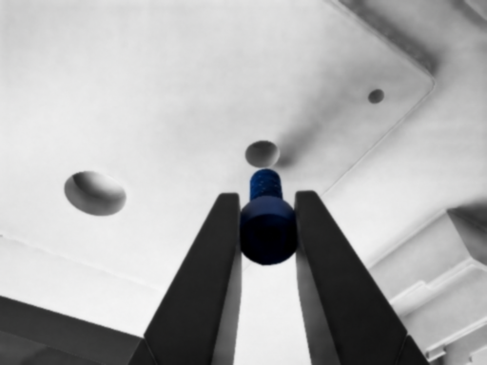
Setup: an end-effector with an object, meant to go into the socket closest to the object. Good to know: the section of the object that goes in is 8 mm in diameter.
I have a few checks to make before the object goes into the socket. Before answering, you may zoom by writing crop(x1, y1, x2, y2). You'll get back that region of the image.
crop(150, 130, 350, 330)
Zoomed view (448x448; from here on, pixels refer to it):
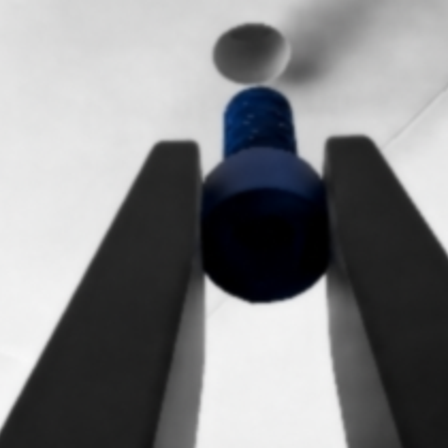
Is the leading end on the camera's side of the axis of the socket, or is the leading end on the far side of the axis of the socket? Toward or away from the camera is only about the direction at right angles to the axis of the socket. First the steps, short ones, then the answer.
Leading end at [258, 115], socket at [251, 55]
Gap along the axis ≈ 5.4 mm
Pushed straight in, it lands at [255, 87]
Its miss has a component of 32.4 px away from the camera
Scale that way ≈ 6.57 px/mm
Offset = 32.4 / 6.57 = 4.9 mm
=> far side
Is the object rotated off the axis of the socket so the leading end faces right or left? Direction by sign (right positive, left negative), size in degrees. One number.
1
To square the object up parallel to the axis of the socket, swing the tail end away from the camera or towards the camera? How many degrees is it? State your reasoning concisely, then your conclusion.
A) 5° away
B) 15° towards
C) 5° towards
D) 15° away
Leading end at [258, 115]
20 mm back along its center line: [262, 202]
If it were straight, that would be at [267, 243]
The difference has a component of 36.2 px towards the camera
At about 6.87 px/mm, that's 36.2 / 6.87 = 5.3 mm
Its tail end leans asin(5.3 / 20) = 15° that way, so its leading end points away from the camera
=> D
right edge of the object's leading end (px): [292, 113]
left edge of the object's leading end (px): [223, 118]
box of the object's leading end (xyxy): [223, 84, 292, 146]
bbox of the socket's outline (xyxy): [214, 24, 288, 84]
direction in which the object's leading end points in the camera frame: [0.03, -0.43, 0.90]
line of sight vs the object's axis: 25°
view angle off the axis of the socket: 37°
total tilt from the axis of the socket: 15°
